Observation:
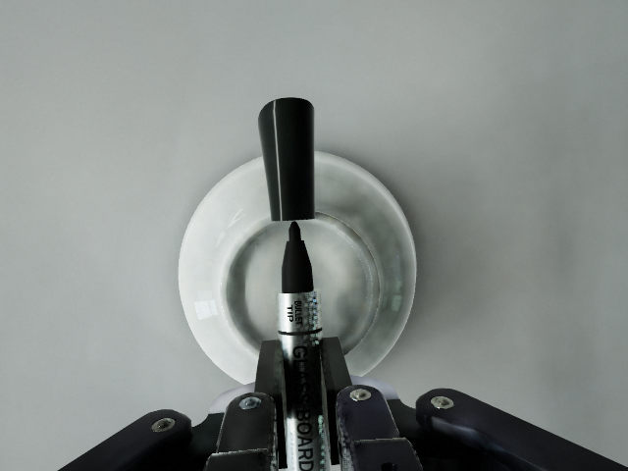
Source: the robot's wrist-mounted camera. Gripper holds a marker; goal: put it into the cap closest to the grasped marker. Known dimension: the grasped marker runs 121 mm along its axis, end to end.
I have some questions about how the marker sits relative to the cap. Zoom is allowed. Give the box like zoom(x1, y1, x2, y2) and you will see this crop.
zoom(250, 200, 350, 300)
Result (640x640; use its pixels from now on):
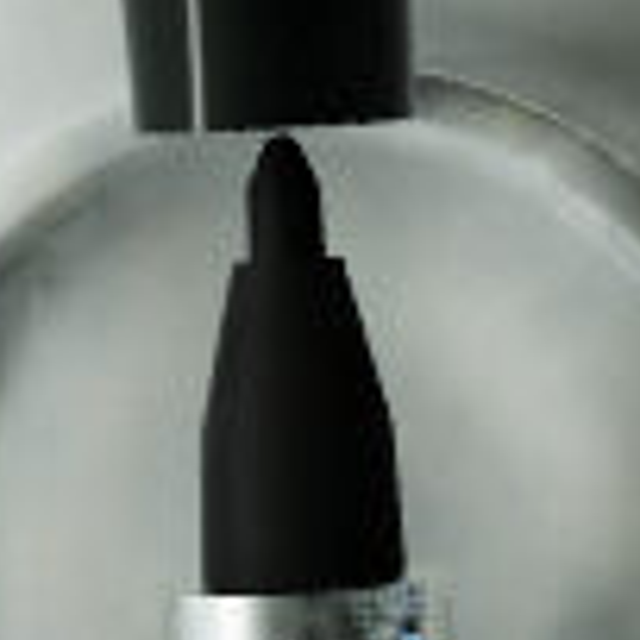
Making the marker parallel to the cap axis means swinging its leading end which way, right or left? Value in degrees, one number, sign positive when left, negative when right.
0
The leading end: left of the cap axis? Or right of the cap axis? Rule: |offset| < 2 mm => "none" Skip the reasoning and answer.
none
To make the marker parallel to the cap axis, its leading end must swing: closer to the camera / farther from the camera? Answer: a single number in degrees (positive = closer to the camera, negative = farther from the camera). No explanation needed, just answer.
4
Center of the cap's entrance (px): (274, 128)
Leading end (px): (280, 132)
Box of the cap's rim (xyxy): [152, 121, 397, 134]
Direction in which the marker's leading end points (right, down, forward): [-0.06, -1.00, 0.03]
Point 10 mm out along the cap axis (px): (284, 310)
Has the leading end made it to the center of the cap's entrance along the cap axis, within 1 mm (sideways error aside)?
Yes
